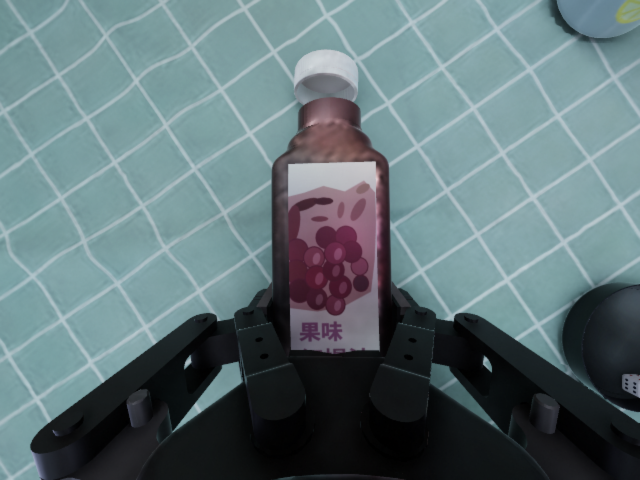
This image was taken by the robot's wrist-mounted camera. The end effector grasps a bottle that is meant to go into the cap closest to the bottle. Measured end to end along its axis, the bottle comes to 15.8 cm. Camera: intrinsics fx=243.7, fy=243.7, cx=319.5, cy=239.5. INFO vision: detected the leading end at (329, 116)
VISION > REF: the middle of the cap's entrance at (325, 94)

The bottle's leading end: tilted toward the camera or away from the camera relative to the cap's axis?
Away
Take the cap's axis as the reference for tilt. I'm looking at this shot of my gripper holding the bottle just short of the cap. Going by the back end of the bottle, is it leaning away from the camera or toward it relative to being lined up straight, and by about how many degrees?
Toward the camera, 2.4°
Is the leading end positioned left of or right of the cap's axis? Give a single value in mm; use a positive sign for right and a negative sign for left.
+3
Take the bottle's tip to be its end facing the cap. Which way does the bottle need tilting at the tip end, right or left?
Right
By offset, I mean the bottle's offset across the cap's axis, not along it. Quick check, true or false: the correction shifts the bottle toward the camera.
False
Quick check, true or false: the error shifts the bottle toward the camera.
True
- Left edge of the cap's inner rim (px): (296, 93)
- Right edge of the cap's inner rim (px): (354, 95)
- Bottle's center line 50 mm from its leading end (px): (330, 202)
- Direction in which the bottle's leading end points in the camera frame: [-0.02, -1.00, 0.04]
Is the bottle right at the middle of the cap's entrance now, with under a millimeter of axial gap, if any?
No
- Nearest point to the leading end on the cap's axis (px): (324, 129)
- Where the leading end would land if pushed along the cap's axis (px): (330, 77)
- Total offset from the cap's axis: 16 mm
